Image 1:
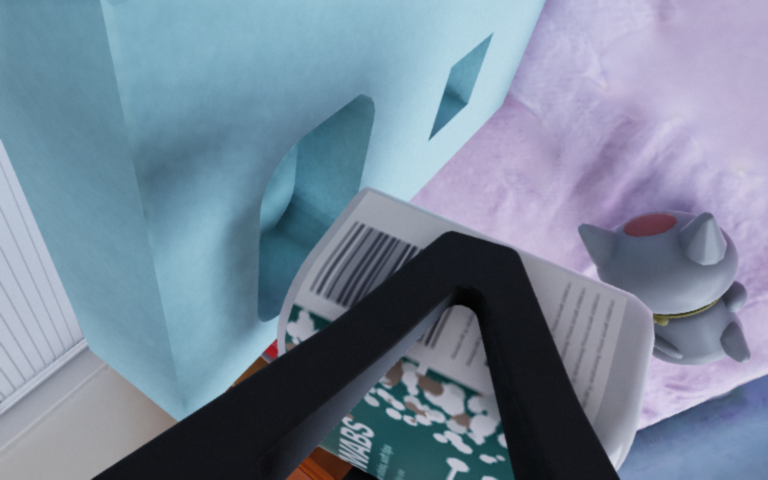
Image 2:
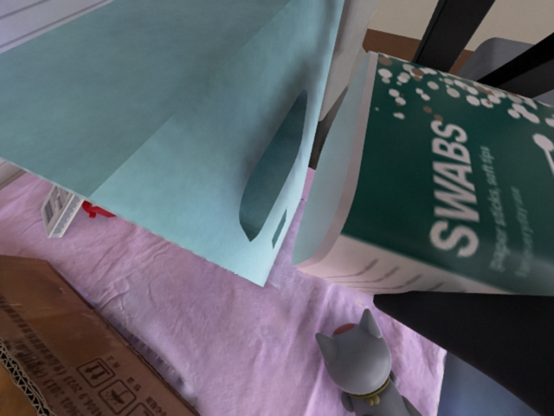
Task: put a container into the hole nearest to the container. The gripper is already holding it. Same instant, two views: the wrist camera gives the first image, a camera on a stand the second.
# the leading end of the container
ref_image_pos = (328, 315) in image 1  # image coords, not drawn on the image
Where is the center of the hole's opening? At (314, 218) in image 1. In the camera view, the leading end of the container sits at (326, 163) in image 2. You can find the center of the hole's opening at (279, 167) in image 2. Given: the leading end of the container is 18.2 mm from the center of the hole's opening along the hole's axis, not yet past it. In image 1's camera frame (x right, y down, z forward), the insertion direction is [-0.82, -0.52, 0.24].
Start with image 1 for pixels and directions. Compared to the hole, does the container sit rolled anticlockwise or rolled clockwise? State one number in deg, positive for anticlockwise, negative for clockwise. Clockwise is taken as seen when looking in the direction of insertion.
1
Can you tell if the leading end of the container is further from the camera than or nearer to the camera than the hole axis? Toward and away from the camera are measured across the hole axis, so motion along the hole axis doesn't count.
nearer
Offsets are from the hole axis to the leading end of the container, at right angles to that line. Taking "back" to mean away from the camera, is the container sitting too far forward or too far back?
too far forward
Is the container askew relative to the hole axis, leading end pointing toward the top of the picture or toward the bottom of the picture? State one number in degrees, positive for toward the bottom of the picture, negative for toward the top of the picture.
9
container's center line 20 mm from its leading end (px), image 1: (406, 352)
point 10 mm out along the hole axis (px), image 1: (346, 239)
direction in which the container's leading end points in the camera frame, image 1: [-0.89, -0.39, 0.23]
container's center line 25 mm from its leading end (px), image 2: (403, 189)
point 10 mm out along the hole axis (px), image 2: (301, 175)
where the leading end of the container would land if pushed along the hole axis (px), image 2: (273, 147)
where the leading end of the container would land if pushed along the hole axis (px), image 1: (268, 273)
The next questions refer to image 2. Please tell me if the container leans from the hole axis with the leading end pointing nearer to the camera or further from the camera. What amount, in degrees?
9° nearer
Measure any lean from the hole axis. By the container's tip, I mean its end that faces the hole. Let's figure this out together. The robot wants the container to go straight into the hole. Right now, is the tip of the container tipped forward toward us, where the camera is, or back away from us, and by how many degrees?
Forward toward us, 9 degrees.
